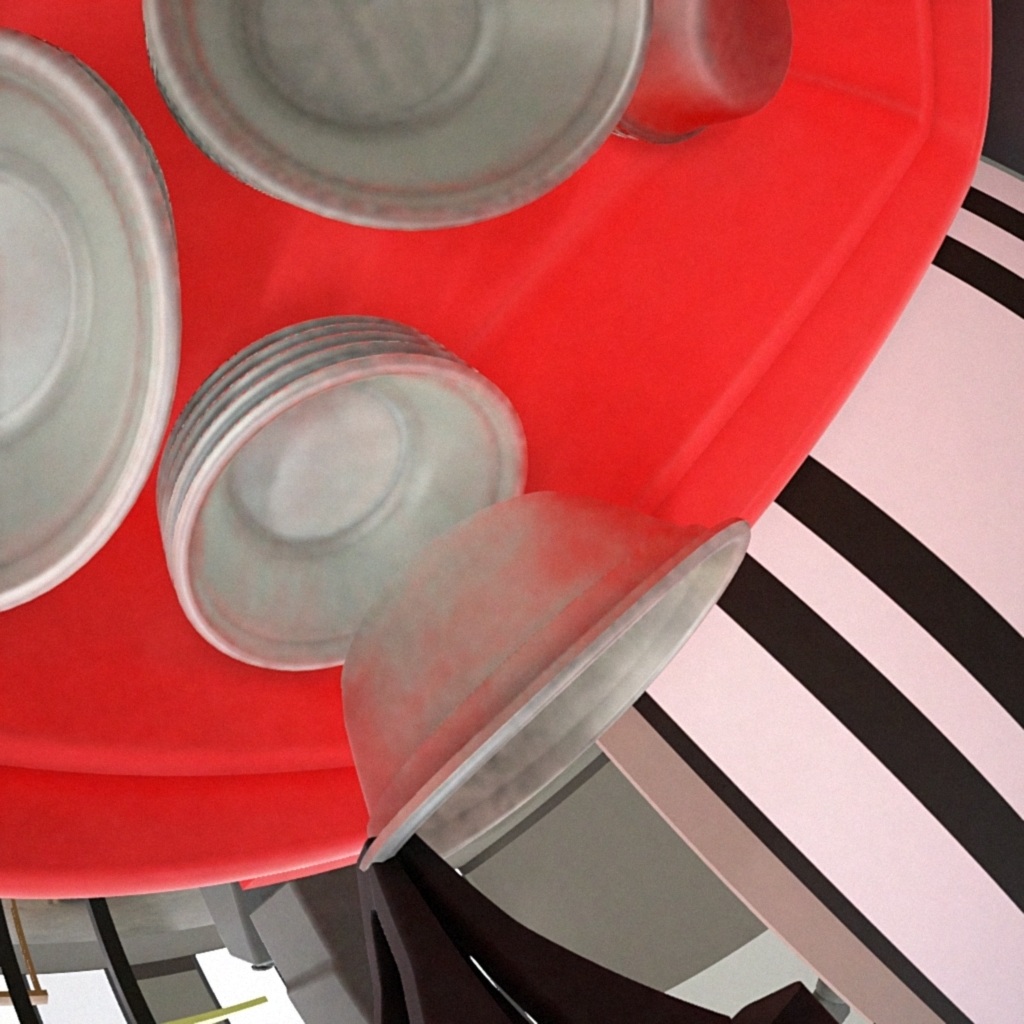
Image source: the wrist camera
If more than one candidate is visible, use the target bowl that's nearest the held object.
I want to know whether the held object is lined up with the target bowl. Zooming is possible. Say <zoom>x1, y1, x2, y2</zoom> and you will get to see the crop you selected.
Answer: <zoom>90, 230, 700, 840</zoom>
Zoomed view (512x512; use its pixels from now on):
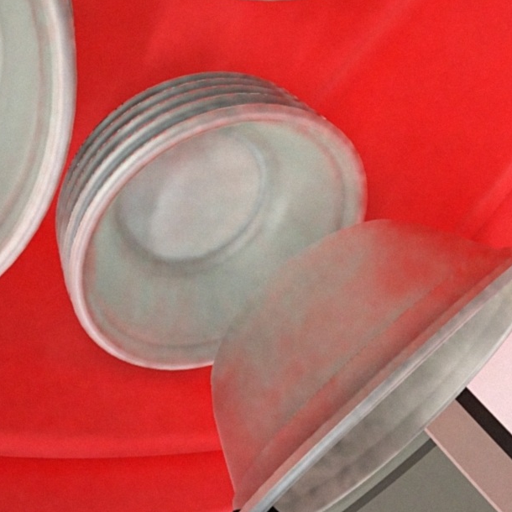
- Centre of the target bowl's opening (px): [236, 263]
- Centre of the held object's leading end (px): [313, 314]
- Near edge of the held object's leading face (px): [281, 259]
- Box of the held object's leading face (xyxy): [215, 221, 396, 390]
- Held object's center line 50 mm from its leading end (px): [403, 408]
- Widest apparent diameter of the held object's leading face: 226 px
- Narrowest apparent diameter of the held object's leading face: 101 px
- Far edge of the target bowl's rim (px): [285, 325]
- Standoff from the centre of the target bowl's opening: 44.2 mm
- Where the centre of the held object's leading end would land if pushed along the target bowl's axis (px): [261, 246]
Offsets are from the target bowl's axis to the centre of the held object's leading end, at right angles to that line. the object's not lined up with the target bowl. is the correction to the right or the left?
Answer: to the left
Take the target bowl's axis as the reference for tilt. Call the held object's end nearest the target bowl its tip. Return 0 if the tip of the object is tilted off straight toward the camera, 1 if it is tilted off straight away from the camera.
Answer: 0
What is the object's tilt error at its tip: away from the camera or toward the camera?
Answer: The tip is off by 4° toward the camera.
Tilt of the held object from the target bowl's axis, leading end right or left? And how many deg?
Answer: Left, 4°
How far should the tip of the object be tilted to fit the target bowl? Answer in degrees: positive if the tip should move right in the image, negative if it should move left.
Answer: +4°
